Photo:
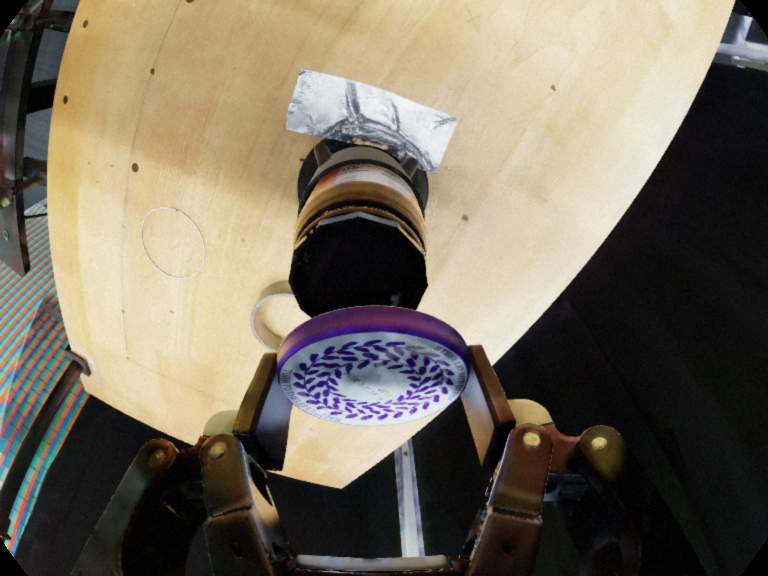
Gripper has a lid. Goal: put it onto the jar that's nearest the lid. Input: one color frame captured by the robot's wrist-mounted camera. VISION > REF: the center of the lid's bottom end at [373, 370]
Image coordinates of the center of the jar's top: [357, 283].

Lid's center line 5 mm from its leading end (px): [373, 383]

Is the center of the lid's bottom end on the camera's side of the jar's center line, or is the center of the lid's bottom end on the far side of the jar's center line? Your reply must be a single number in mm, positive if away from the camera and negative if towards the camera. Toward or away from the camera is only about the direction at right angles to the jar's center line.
10
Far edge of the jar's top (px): [357, 335]

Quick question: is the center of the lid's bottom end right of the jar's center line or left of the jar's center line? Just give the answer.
Right
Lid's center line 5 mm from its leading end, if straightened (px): [373, 381]

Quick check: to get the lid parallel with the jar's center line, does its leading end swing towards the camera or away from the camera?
Away

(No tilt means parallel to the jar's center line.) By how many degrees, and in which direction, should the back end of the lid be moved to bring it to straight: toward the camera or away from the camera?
9°, toward the camera
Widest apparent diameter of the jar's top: 138 px
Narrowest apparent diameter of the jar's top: 116 px
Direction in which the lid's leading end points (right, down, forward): [-0.04, -0.68, 0.73]
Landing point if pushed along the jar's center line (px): [372, 302]

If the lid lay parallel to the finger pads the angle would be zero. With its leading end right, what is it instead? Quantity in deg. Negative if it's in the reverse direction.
-1
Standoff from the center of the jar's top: 40 mm
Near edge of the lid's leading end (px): [378, 304]
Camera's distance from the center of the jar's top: 13.4 cm
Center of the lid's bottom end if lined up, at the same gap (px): [353, 350]
